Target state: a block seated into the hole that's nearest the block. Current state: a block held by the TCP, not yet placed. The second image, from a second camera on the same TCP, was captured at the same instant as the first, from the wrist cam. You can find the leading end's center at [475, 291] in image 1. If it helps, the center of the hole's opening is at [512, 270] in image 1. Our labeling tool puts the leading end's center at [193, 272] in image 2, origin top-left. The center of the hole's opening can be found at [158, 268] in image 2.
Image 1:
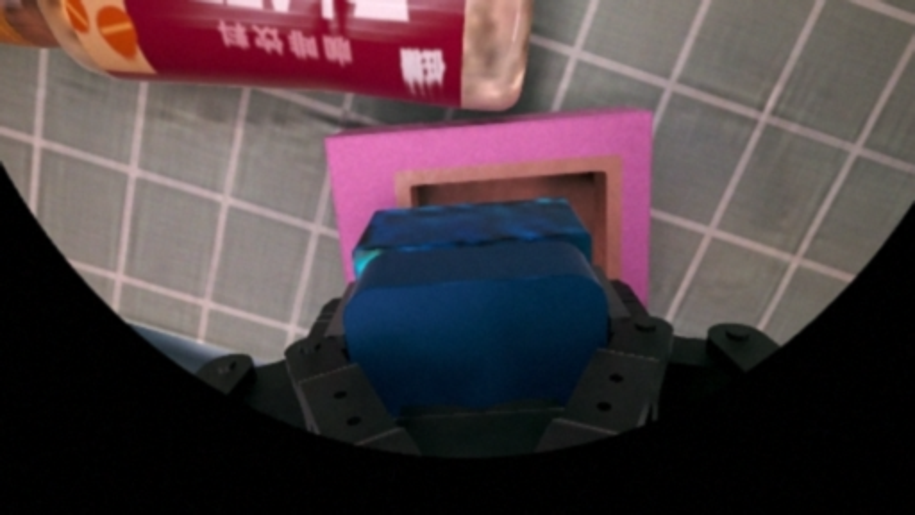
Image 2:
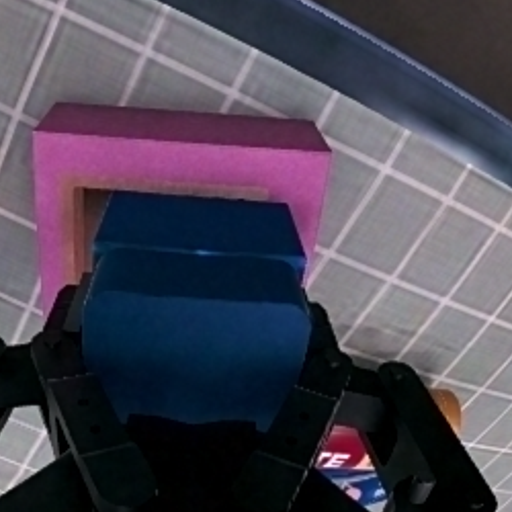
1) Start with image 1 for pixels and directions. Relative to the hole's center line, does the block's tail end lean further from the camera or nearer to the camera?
Further
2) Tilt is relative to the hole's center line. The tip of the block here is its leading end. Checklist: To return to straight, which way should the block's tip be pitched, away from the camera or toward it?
The tip should be pitched 3° away from the camera.
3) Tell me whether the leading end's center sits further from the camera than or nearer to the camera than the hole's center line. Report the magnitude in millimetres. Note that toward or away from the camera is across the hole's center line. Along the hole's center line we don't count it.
3.9 mm further
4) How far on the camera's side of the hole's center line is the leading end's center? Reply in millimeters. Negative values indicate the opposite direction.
-3.9
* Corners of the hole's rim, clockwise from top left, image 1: [409, 185], [606, 170], [606, 349], [428, 359]
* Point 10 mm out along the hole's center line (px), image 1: [514, 280]
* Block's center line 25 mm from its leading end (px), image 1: [477, 325]
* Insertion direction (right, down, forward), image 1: [0.03, -0.31, 0.95]
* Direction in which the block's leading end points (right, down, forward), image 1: [0.01, -0.35, 0.94]
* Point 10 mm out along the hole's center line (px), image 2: [156, 283]
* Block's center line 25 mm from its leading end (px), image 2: [192, 311]
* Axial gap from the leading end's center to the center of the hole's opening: 6.9 mm
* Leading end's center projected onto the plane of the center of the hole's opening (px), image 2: [193, 262]
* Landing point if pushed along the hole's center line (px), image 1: [475, 284]
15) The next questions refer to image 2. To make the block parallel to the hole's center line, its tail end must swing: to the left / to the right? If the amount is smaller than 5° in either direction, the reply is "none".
none
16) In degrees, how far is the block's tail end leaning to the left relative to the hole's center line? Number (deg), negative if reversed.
1
